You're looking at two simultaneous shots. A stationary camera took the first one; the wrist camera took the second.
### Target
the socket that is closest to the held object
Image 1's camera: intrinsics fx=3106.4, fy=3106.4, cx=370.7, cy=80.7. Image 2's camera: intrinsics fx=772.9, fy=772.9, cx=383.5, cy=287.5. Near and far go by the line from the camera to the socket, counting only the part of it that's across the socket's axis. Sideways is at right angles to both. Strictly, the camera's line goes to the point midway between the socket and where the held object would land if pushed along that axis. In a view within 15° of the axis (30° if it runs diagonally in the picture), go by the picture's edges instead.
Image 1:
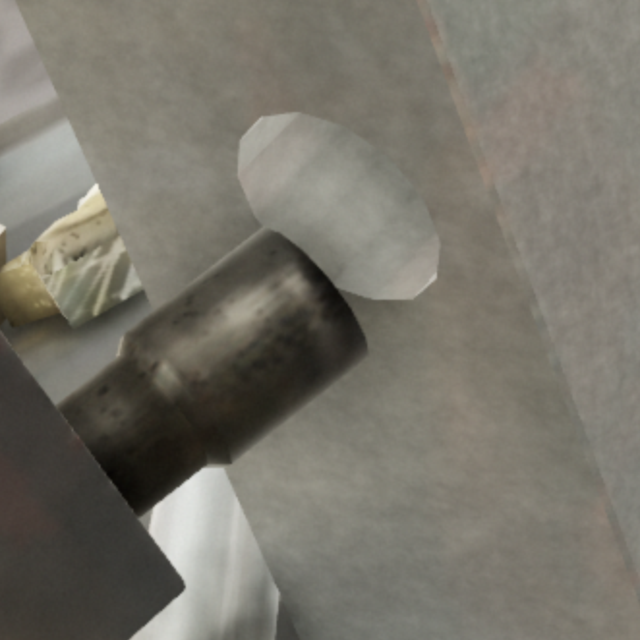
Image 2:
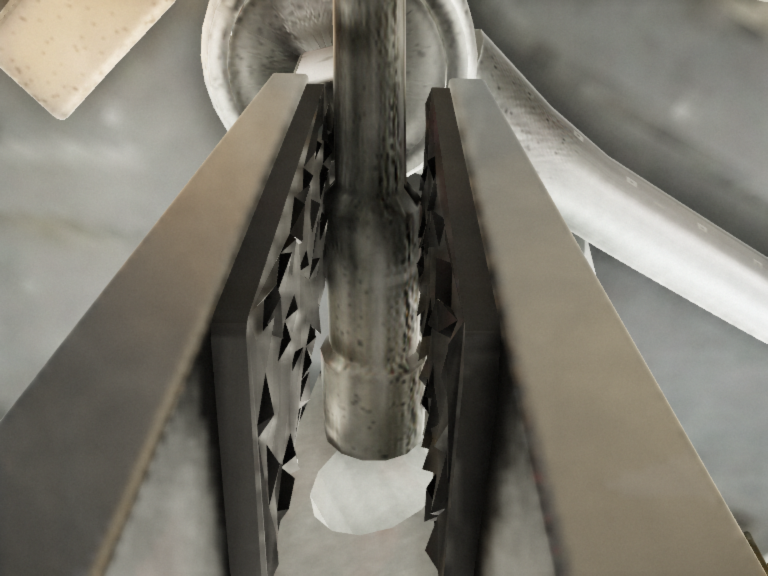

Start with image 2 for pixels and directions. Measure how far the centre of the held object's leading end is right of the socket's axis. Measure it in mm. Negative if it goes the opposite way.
2.7
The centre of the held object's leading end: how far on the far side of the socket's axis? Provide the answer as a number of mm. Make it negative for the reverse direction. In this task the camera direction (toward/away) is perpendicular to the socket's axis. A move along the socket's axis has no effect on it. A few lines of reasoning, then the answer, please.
Image 2: leading end at (373, 427), socket at (376, 478)
Image 1: leading end at (312, 293), socket at (336, 208)
Let g be the gap along the axis, d the offset away from image 2's camera, and s the offset to the right in image 2
s ≈ 2.7 mm
In image 2 it looks 6.1 mm out along the axis: 0.73 g + 0.68 d - 0.01 s = 6.1
In image 1 it looks 3.2 mm across the axis (right is positive): 0.99 d - 0.12 s = 3.2
Solving: g = 5.1 mm, d = 3.6 mm
So: 3.6
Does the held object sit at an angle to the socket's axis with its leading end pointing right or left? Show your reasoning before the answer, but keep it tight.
Leading end at (373, 427)
50 mm back along its center line: (370, 61)
If it were straight, that would be at (210, 87)
The difference has a component of 151.5 px right
At about 9.75 px/mm, that's 151.5 / 9.75 = 15.5 mm
Its back end leans asin(15.5 / 50) = 18° that way, so its leading end points left
So: left
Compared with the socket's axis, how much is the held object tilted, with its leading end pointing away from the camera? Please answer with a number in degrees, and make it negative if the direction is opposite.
7
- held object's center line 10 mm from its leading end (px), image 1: (211, 372)
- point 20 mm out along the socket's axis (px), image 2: (321, 369)
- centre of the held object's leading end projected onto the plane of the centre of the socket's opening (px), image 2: (386, 453)
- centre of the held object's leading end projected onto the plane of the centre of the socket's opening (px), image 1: (350, 253)
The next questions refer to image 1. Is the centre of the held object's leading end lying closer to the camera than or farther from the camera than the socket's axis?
farther
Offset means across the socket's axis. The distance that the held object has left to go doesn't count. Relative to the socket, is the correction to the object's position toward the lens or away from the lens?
Toward the lens
